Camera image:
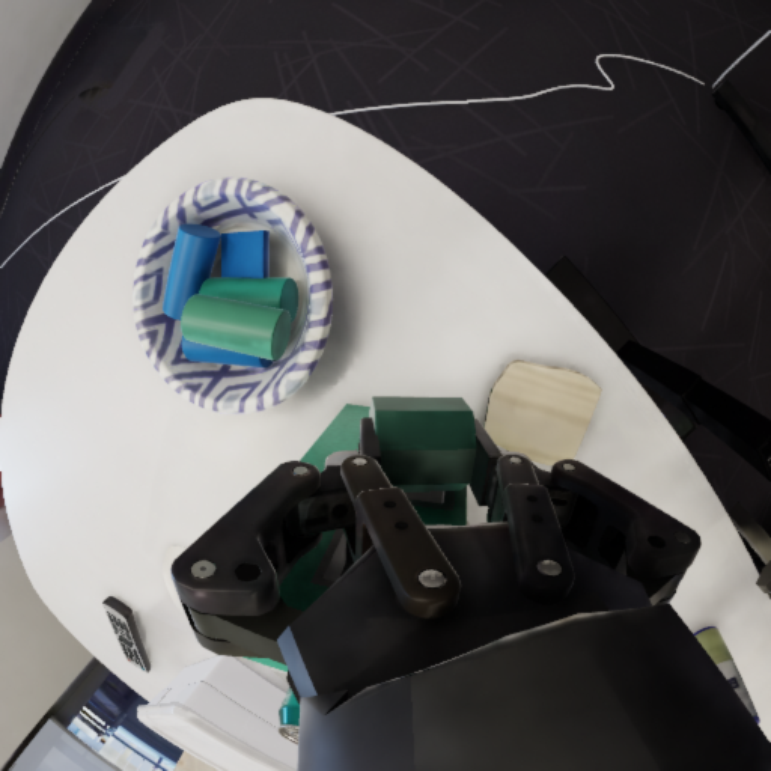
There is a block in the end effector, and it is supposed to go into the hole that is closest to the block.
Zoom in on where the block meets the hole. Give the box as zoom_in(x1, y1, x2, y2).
zoom_in(280, 370, 520, 610)
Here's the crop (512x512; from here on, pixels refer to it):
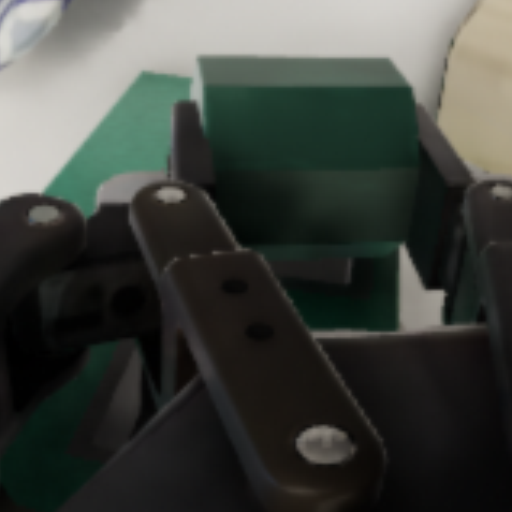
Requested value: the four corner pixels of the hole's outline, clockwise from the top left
x=188, y=167, x=358, y=191, x=349, y=285, x=144, y=253
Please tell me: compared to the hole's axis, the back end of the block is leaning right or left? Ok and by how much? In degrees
1 deg left
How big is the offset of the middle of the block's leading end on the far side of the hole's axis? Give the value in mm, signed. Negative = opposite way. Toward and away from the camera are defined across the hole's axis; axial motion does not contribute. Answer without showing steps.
-8.6
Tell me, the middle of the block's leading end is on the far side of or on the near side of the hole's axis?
near side
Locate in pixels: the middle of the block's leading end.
x=286, y=239
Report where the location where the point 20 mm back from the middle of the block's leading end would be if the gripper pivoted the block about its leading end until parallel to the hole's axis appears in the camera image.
x=296, y=155
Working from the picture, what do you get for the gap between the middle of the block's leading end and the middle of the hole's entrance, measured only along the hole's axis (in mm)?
1.2
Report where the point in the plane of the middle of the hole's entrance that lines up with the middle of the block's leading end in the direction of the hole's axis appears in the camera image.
x=286, y=244
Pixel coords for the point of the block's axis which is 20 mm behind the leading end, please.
x=295, y=155
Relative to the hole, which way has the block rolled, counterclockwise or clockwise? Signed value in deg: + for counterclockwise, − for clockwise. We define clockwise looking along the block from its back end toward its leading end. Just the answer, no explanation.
17
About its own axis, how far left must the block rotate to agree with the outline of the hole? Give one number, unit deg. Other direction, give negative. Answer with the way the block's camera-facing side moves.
17
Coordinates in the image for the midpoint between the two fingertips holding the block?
x=293, y=143
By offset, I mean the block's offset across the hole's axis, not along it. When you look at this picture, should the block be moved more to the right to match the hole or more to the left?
left
